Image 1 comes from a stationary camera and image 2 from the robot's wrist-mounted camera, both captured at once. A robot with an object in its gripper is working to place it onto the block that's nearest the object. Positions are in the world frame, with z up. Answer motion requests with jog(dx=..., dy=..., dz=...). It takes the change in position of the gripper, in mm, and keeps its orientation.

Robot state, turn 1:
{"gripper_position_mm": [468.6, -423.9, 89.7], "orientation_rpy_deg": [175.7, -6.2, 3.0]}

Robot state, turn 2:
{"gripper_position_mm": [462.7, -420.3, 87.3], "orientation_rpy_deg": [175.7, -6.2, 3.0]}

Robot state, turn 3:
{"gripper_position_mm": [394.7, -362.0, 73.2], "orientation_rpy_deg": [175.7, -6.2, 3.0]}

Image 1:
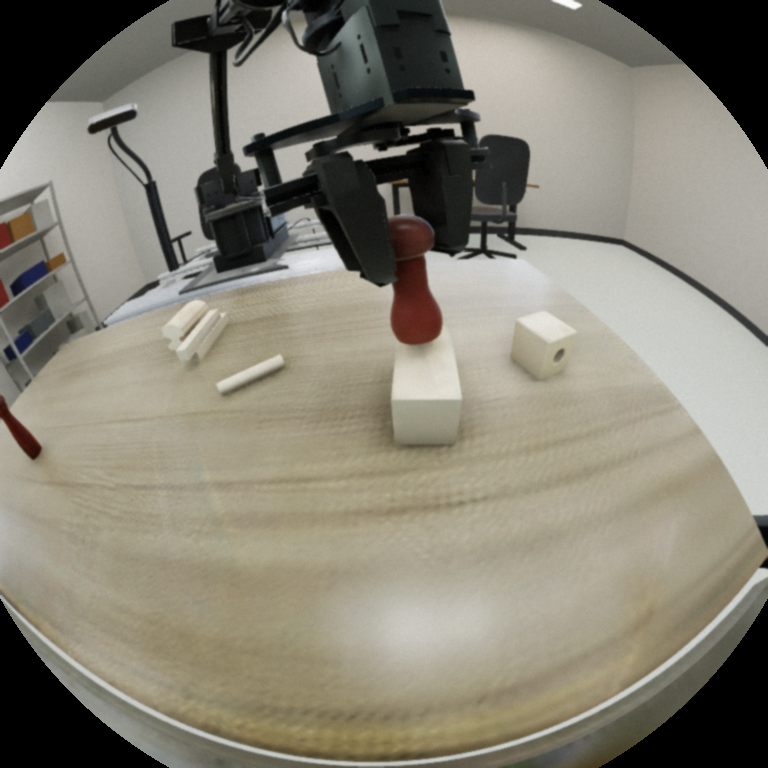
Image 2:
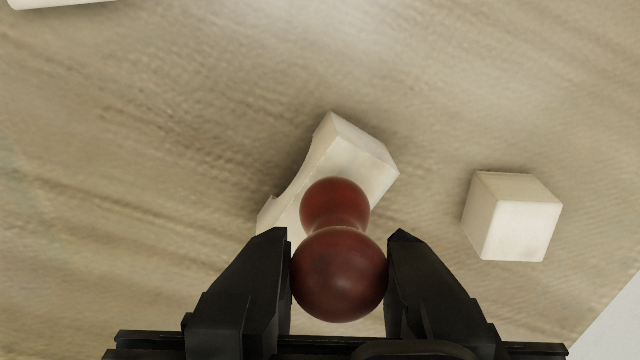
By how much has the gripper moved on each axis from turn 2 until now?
[-68.0, 58.3, -14.1]
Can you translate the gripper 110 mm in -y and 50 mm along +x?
jog(dx=50.0, dy=-110.0, dz=0.0)
